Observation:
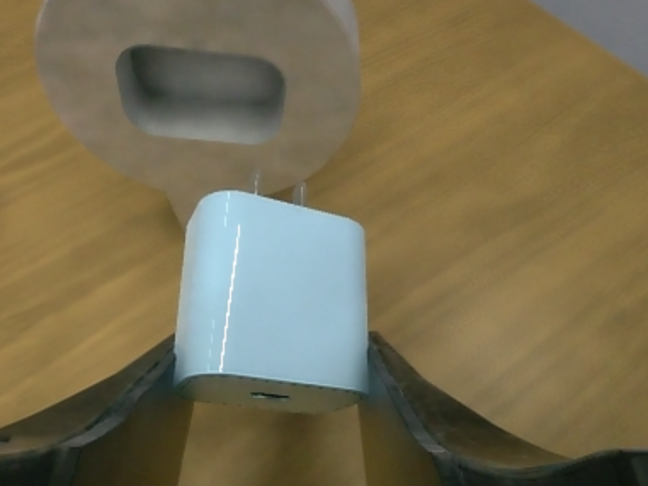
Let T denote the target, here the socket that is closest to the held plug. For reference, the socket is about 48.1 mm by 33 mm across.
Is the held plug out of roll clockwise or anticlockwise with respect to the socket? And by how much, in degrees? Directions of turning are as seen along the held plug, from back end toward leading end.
Clockwise, 17.9°

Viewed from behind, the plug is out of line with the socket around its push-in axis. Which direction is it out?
Clockwise

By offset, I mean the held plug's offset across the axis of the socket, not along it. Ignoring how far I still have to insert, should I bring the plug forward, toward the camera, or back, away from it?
I should bring it back.

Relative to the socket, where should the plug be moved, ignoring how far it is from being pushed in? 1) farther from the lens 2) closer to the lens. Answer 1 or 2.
1

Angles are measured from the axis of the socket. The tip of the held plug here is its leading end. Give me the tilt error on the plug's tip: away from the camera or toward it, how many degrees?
Toward the camera, 7.0°

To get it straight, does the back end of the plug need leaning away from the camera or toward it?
Toward the camera

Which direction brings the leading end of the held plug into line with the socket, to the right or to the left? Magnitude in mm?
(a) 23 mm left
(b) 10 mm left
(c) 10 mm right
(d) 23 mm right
a

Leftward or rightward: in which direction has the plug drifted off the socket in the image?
Rightward

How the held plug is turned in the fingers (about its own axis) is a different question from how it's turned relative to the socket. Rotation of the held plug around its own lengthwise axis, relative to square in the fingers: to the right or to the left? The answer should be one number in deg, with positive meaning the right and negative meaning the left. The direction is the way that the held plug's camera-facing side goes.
24.1

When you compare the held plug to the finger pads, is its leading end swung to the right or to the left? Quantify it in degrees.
Right, 0.1°
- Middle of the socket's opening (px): (202, 98)
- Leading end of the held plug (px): (277, 178)
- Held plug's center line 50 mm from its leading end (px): (271, 360)
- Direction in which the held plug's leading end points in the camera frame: [0.02, -0.92, 0.38]
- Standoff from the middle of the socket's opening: 32 mm
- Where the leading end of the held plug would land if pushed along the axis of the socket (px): (281, 96)
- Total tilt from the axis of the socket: 7.1°
